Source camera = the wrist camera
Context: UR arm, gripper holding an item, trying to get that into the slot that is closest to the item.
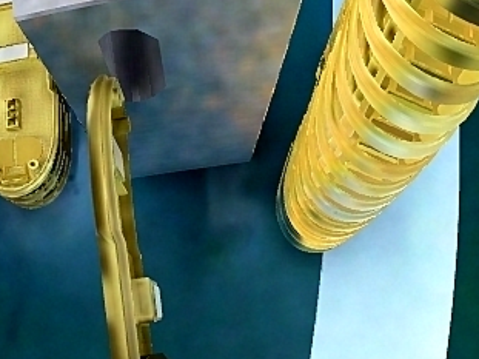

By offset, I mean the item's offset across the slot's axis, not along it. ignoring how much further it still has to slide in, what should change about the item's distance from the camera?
make it closer

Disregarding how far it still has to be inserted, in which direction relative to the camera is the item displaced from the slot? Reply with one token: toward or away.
away
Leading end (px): (107, 84)
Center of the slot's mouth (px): (136, 69)
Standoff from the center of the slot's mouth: 1.9 mm
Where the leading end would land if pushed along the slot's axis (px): (105, 76)
